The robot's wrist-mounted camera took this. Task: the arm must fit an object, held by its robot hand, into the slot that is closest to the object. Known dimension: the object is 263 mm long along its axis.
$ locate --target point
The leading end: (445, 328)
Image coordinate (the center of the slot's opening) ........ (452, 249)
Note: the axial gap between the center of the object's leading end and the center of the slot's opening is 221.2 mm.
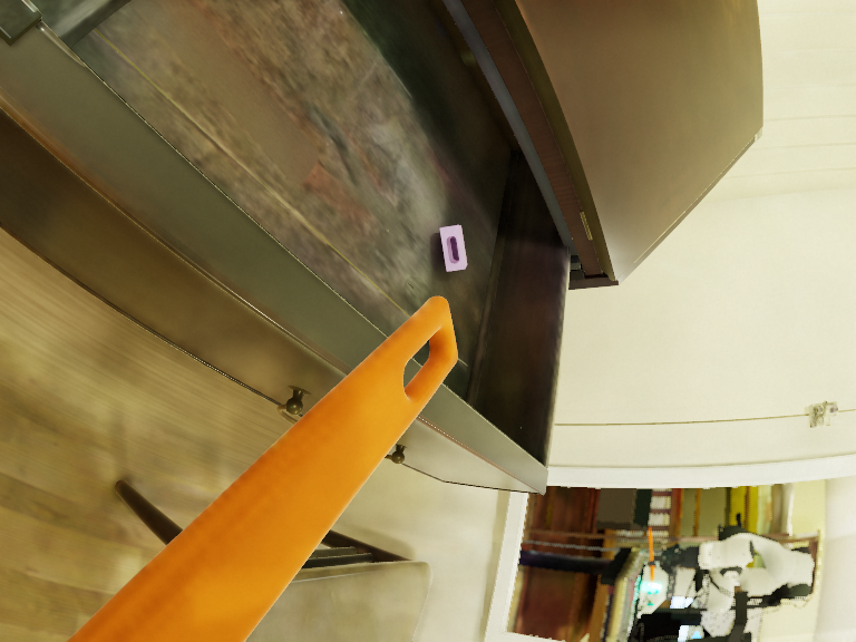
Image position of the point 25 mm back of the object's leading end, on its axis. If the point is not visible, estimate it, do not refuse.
(411, 369)
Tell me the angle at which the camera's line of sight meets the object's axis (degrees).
31
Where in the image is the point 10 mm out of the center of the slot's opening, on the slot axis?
(451, 250)
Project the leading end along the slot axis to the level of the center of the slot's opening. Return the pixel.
(470, 267)
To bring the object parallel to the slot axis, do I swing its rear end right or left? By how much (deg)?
14 degrees right
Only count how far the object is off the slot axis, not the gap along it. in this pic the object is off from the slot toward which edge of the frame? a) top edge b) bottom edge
b
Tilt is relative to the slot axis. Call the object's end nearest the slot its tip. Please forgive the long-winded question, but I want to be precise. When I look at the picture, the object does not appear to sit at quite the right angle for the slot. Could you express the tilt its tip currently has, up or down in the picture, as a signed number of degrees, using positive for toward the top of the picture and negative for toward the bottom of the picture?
+11°
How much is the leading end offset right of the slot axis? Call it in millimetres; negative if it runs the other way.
13.7
